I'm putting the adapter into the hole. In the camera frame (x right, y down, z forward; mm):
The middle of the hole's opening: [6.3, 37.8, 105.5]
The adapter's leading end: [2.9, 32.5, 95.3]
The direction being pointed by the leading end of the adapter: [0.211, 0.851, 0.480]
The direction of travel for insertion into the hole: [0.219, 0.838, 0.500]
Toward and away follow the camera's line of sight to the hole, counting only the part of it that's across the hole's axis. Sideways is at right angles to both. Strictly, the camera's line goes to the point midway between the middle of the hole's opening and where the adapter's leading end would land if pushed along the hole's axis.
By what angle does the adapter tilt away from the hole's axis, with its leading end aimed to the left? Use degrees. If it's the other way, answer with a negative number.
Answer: 1

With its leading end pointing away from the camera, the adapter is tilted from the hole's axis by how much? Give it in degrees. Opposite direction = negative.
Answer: -1

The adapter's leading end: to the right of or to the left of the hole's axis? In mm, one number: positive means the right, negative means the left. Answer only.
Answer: -2

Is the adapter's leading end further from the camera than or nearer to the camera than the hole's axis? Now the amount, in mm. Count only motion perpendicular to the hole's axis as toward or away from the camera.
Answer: nearer, 6 mm
